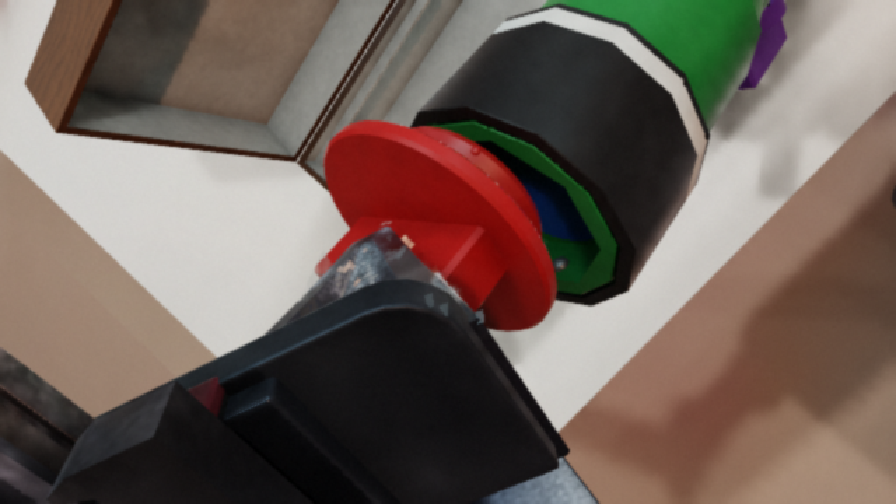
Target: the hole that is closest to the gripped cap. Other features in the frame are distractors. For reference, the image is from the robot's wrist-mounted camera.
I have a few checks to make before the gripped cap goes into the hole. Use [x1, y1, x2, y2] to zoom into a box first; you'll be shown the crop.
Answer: [270, 0, 730, 460]
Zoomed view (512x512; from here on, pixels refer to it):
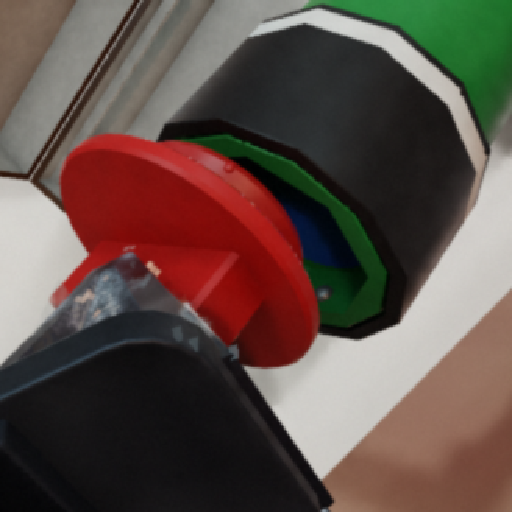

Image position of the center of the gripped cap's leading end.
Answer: (217, 220)

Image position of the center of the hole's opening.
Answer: (266, 239)

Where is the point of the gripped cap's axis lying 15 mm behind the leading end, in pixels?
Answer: (173, 272)

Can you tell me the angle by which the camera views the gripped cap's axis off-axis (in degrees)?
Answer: 59°

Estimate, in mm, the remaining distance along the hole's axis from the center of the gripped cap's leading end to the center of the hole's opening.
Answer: 5.0 mm

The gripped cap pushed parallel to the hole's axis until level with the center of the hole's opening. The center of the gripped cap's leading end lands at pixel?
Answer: (231, 203)

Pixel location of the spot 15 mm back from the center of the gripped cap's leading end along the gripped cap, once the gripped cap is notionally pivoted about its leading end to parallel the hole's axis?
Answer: (172, 273)

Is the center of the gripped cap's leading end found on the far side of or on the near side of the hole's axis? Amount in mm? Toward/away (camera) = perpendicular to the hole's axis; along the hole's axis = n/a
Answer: near side, 2.4 mm

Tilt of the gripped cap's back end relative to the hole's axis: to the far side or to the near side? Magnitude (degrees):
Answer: near side, 2°

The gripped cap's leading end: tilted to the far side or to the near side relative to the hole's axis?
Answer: far side
